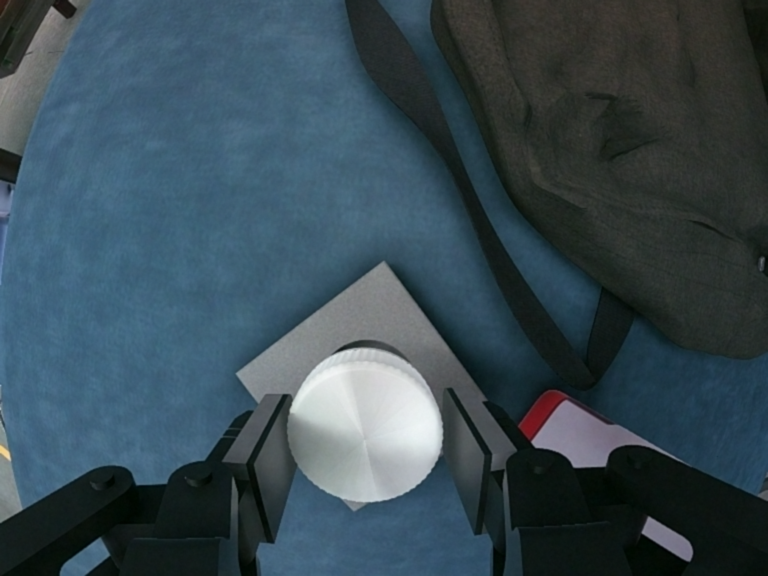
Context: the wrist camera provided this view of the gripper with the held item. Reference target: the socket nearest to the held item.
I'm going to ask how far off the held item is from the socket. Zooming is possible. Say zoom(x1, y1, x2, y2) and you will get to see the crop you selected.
zoom(240, 240, 520, 520)
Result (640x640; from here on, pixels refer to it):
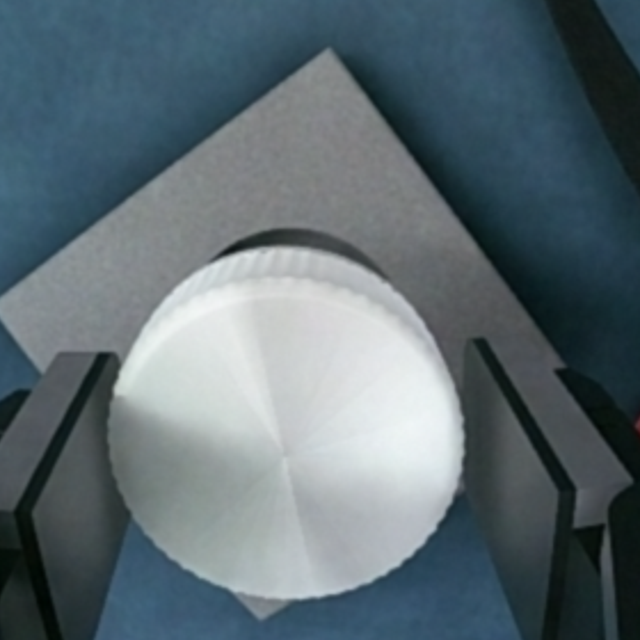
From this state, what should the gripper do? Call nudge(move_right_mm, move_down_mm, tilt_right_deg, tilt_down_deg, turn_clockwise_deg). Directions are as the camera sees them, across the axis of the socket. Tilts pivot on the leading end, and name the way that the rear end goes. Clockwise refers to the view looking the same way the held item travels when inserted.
nudge(-0.2, 7.3, -1, -1, 0)
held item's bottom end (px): (288, 398)
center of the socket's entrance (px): (293, 339)
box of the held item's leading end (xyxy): [134, 245, 442, 532]
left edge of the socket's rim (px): (180, 337)
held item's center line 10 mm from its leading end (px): (287, 426)
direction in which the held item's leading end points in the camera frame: [-0.04, -0.01, 1.00]
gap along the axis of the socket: 53.9 mm
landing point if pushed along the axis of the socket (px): (294, 303)
